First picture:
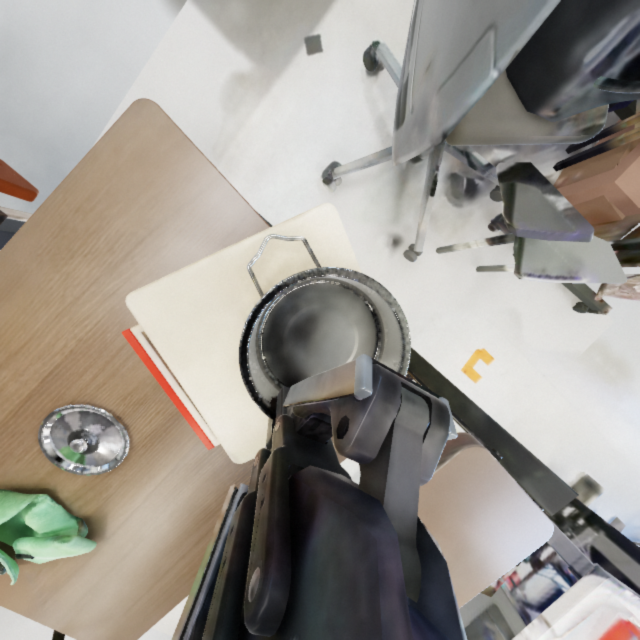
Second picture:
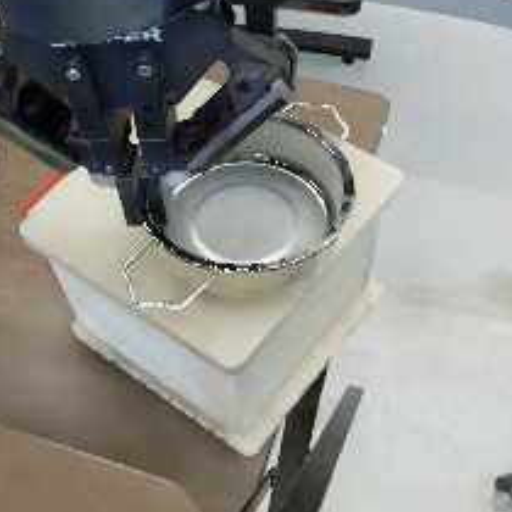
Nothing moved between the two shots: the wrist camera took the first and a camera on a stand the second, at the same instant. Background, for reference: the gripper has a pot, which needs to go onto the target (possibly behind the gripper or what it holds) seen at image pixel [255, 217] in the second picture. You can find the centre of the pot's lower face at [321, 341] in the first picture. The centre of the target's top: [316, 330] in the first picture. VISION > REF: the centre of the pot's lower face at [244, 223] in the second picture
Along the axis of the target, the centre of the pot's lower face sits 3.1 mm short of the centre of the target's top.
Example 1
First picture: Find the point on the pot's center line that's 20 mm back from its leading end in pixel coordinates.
[326, 350]

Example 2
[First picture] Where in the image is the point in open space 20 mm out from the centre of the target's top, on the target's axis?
[319, 338]

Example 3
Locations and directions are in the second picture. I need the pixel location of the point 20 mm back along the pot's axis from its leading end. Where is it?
[244, 197]

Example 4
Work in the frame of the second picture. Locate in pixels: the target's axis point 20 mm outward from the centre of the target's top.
[254, 190]

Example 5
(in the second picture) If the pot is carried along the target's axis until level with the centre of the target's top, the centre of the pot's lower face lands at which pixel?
[245, 227]

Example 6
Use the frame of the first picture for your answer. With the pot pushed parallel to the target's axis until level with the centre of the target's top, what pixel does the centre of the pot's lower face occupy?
[321, 340]

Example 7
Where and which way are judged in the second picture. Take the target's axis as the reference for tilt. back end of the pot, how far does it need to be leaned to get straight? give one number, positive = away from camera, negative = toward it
+2°

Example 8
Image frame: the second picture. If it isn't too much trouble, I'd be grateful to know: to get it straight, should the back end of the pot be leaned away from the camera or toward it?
Away

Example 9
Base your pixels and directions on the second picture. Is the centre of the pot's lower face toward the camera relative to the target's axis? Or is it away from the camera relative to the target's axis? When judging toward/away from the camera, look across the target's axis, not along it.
toward

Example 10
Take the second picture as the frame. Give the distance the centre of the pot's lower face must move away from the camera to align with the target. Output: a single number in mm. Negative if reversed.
5.7

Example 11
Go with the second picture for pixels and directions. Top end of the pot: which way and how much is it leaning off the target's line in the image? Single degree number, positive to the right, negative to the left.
2°

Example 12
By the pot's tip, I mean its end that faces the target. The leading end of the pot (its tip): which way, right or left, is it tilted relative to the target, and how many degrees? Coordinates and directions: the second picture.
Left, 2°
